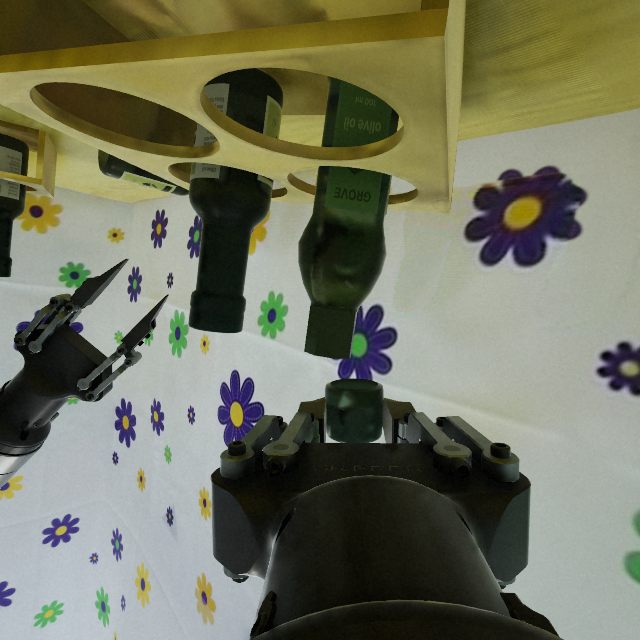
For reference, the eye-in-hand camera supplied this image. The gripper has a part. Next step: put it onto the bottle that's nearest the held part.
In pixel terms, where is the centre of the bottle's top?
(327, 353)
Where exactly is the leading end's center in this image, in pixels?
(354, 383)
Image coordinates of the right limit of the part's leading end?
(382, 383)
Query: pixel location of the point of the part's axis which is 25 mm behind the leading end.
(354, 428)
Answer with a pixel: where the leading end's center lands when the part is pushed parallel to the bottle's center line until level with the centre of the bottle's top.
(357, 358)
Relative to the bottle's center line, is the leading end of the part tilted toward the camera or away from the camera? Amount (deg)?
0 deg
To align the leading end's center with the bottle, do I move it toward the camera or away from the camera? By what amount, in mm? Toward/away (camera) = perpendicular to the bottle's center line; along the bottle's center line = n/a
Can't tell exactly from this view: somewhere between 2.0 mm toward and 13.0 mm away. A closer look or another angle would help.
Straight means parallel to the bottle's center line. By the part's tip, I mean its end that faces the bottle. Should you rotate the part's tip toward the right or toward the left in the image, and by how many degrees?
Toward the right, 8°
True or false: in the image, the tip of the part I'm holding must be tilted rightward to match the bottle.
True
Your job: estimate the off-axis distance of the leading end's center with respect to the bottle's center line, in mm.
16.3 mm
